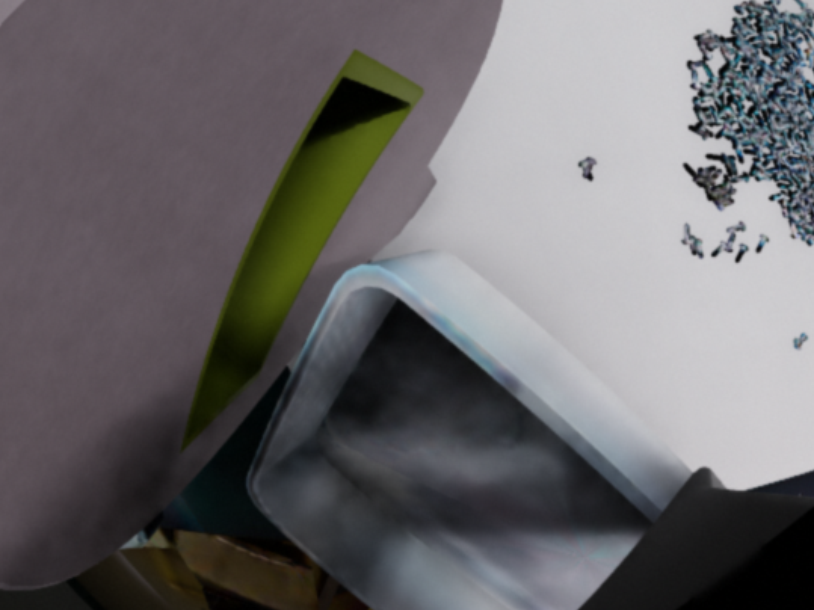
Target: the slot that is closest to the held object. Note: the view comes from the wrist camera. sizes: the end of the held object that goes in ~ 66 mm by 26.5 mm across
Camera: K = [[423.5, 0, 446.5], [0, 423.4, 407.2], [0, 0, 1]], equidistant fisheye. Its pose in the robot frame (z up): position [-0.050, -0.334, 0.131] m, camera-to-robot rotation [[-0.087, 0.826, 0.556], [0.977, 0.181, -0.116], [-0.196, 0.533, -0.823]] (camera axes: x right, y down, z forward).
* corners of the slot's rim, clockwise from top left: (343, 76), (413, 104), (258, 371), (186, 440)
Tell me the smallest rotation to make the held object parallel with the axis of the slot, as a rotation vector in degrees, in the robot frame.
[-10, 6, -2]
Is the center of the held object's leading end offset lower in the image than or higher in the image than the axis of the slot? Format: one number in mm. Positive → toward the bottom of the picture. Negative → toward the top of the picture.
10
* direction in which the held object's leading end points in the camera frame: [-0.76, -0.65, 0.00]
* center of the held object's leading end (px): (320, 374)
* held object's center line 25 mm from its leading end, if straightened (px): (418, 445)
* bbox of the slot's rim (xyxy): [186, 76, 413, 440]
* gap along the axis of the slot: 14 mm
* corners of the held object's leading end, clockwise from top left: (347, 261), (423, 245), (308, 434), (243, 486)
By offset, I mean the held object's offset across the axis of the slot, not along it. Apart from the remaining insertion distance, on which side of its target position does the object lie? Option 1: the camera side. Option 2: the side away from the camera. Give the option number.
2
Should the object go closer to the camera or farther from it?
Closer
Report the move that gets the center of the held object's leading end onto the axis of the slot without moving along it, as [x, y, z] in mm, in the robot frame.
[-15.7, 9.4, 7.9]
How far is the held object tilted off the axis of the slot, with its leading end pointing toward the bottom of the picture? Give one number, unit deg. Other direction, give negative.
-5
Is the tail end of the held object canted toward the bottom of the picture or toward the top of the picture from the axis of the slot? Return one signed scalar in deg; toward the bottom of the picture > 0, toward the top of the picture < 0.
5
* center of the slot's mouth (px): (278, 275)
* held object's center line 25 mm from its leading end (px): (413, 456)
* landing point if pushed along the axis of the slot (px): (266, 335)
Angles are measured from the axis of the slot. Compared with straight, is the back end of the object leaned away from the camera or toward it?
Toward the camera
